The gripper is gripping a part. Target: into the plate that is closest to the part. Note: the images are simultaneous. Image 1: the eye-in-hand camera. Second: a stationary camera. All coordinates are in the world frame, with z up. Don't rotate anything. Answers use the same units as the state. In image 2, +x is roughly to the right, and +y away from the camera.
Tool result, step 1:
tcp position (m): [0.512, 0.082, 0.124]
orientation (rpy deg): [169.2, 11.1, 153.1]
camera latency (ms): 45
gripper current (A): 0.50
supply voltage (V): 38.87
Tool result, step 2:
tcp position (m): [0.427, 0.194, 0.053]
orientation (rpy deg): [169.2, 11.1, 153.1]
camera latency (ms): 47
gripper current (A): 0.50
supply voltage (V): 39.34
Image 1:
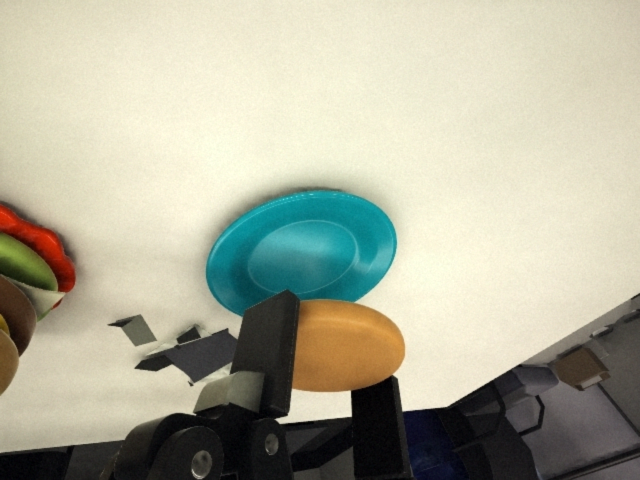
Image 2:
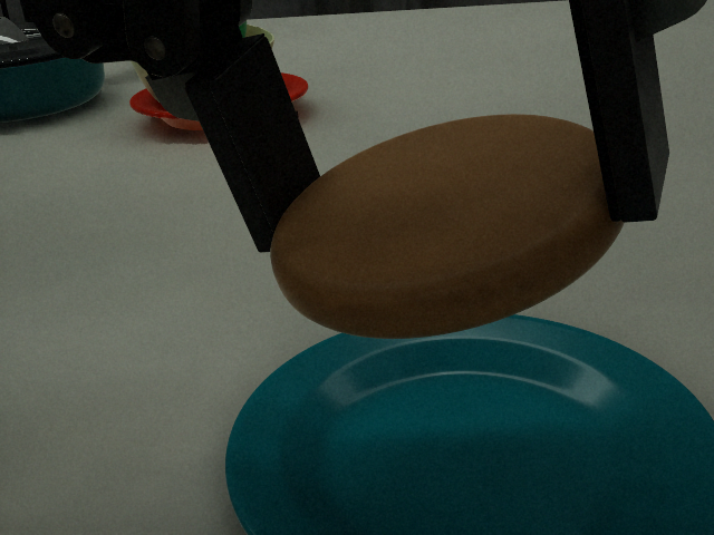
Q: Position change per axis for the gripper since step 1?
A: [-0.085, 0.112, -0.071]

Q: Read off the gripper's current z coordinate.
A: 0.053 m

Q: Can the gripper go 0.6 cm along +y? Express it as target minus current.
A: [0.000, 0.006, 0.000]

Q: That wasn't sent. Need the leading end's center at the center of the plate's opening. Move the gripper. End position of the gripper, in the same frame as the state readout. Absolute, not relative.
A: [0.430, 0.191, 0.011]
